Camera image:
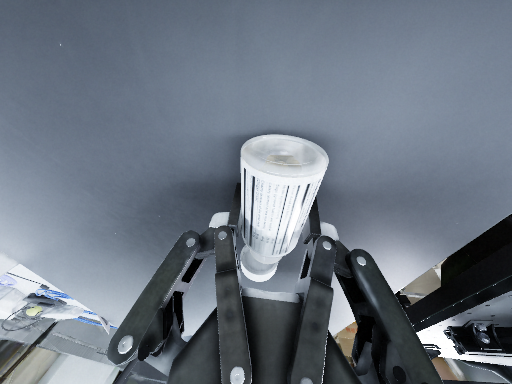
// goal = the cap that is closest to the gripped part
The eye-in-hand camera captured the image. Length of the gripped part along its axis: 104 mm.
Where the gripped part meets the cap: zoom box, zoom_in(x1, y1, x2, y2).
zoom_in(170, 100, 380, 310)
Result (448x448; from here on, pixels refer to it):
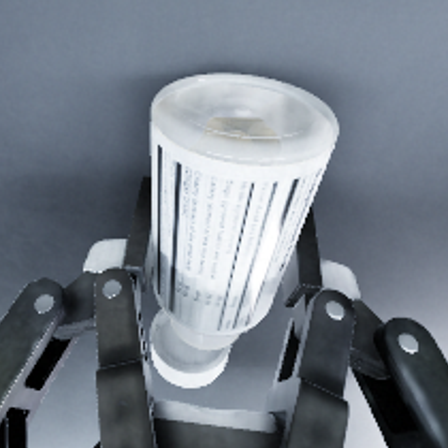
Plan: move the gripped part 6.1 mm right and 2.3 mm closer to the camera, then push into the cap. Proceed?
No. That move goes the wrong way. Tilt the gripped part's rear end 4° farther from the camera, pivoting on its leading end. Move the gripped part 6.1 mm left and 2.3 mm closer to the camera. Then slide it straight in.
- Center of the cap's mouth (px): (191, 332)
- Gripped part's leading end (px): (206, 313)
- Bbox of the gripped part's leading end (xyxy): [169, 282, 243, 350]
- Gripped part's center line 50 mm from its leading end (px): (219, 240)
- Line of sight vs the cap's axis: 32°
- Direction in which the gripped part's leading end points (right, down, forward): [-0.05, 0.77, 0.63]
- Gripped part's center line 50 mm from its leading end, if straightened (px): (219, 234)
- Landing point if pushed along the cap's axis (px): (203, 330)
